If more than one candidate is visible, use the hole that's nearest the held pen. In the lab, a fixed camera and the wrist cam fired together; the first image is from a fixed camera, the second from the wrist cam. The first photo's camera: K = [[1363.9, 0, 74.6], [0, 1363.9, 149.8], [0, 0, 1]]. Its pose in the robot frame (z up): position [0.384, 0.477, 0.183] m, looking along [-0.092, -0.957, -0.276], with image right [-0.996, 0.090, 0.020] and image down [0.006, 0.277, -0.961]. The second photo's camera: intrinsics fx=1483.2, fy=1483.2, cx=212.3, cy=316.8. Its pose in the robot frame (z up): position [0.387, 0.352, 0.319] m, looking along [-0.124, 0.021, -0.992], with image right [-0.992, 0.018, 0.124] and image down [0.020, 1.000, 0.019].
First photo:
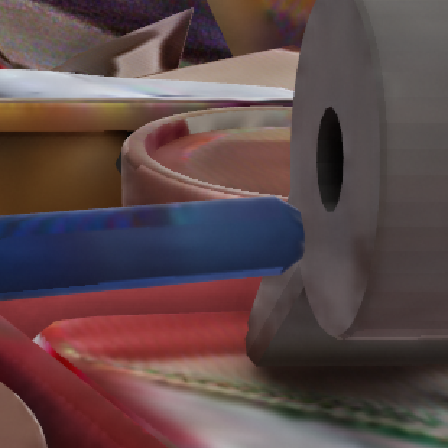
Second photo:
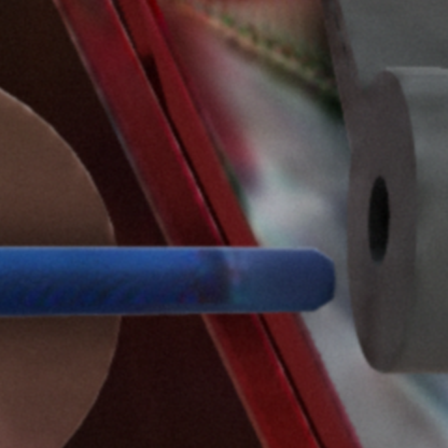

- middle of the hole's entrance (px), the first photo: [329, 159]
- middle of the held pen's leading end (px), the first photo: [298, 233]
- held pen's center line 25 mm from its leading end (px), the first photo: [47, 254]
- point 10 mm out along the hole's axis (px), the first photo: [233, 159]
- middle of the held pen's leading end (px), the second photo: [332, 279]
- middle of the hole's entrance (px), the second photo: [378, 221]
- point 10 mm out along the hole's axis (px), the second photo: [296, 219]
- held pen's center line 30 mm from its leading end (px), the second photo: [89, 281]
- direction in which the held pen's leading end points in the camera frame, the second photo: [1.00, -0.01, 0.04]
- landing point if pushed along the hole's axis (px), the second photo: [367, 280]
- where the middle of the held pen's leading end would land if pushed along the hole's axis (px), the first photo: [342, 233]
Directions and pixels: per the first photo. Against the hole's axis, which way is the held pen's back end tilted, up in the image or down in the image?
down
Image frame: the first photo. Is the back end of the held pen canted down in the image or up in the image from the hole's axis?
down
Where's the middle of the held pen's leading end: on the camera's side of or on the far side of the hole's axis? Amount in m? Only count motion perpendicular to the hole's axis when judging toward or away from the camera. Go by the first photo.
camera's side, 0.0050 m
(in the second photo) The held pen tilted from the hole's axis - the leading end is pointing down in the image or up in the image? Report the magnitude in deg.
up, 1.1°
